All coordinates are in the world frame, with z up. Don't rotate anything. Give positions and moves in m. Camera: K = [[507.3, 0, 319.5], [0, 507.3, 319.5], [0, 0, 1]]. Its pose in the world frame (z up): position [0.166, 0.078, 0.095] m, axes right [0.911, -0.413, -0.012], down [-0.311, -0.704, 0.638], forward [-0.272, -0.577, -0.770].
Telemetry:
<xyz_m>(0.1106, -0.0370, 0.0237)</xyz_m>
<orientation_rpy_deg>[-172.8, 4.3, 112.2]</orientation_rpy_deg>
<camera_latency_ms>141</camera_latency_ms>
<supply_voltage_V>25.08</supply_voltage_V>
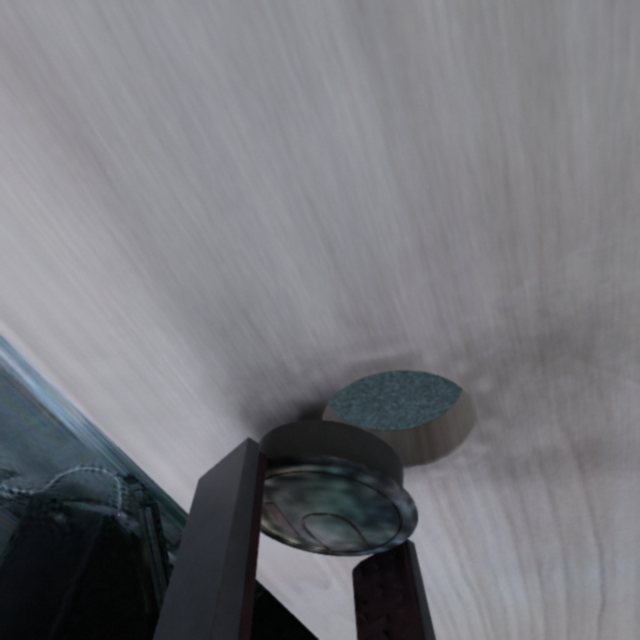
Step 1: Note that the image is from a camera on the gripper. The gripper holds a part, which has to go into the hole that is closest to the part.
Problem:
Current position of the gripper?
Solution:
(0.1106, -0.0370, 0.0237)
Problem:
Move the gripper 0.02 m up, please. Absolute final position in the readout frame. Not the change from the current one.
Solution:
(0.1106, -0.0370, 0.0437)
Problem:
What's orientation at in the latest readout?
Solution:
[-172.8, 4.3, 112.2]
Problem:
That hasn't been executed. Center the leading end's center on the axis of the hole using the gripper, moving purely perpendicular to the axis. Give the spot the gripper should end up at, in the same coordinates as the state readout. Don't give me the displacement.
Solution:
(0.1315, -0.0401, 0.0237)
